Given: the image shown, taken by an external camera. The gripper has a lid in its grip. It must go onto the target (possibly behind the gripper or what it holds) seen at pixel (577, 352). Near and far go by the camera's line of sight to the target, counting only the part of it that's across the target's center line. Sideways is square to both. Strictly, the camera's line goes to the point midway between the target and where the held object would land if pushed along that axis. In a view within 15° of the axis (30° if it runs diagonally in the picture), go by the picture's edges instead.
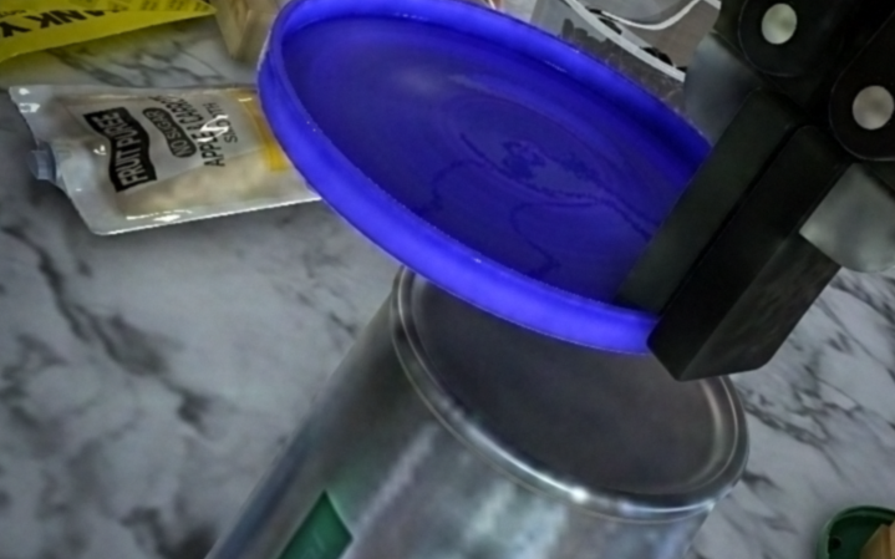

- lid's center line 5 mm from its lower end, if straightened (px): (532, 140)
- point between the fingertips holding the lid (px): (687, 335)
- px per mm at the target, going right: 6.0

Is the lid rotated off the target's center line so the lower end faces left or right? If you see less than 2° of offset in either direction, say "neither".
neither
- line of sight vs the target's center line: 58°
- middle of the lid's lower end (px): (519, 165)
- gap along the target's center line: 23.0 mm
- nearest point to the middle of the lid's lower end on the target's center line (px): (644, 247)
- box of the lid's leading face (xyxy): [253, 16, 758, 359]

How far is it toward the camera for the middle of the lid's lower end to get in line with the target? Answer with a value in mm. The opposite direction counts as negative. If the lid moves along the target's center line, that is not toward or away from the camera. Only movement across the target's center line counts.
3.2

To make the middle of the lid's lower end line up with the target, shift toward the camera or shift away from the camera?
toward
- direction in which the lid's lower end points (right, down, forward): [-0.40, 0.74, 0.53]
